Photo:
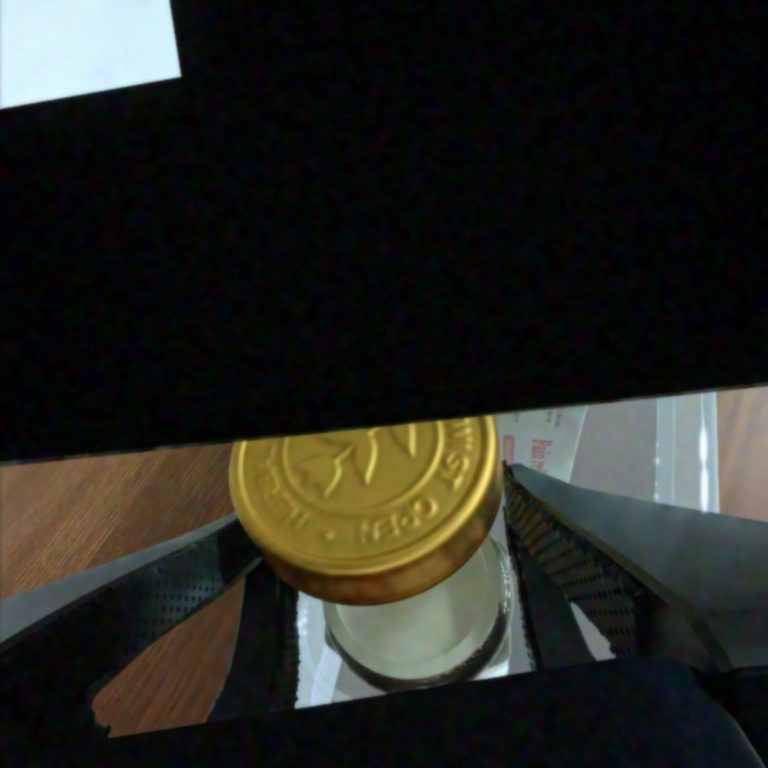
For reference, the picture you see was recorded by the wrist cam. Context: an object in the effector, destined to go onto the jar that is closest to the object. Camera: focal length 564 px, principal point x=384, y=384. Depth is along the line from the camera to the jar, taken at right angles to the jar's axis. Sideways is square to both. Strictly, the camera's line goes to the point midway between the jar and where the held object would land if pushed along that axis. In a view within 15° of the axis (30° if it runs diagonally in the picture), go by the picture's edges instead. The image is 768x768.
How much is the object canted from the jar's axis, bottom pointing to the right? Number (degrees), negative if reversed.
-3
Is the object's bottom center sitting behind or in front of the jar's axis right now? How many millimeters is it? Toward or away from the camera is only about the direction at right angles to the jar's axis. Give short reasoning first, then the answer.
Bottom at x=372, y=476, jar at x=408, y=577
Gap along the axis ≈ 31.5 mm
Pushed straight on, it lands at x=401, y=538
Its miss has a component of 37.4 px away from the viewer
Scale that way ≈ 4.98 px/mm
Offset = 37.4 / 4.98 = 7.5 mm
=> 7.5 mm behind
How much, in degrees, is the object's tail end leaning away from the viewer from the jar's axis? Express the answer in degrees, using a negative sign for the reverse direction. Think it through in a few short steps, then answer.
If it were straight, the object would be seen about 26° from end-on
It's seen about 32° from end-on
Its tail end leans 32 - 26 = 6° away from the viewer, so its bottom points toward the viewer
=> 6
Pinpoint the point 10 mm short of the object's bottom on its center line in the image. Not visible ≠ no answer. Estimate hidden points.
x=359, y=441
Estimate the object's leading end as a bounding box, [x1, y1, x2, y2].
[247, 377, 503, 607]
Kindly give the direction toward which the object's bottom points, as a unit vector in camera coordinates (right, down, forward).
[0.16, 0.63, 0.76]
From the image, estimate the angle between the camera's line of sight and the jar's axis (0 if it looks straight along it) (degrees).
16
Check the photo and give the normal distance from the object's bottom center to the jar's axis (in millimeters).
7.8
